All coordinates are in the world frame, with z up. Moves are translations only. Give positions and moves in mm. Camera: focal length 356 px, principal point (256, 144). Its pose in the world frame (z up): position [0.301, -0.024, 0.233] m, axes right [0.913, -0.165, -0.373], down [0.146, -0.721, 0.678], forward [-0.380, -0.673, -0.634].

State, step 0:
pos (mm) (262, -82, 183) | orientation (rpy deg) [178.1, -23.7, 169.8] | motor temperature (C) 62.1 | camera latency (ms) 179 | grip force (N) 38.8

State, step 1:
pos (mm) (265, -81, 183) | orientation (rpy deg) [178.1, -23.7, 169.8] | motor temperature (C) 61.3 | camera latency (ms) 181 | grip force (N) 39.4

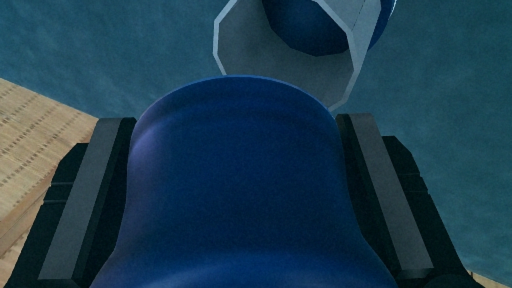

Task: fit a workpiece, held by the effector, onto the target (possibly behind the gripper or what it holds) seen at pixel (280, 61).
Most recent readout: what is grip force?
39.4 N
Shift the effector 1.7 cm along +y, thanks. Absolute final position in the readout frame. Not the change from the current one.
(265, -64, 183)
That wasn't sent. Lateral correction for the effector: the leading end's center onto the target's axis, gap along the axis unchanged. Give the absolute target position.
(266, -73, 183)
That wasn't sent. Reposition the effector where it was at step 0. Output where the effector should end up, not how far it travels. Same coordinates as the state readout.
(262, -82, 183)
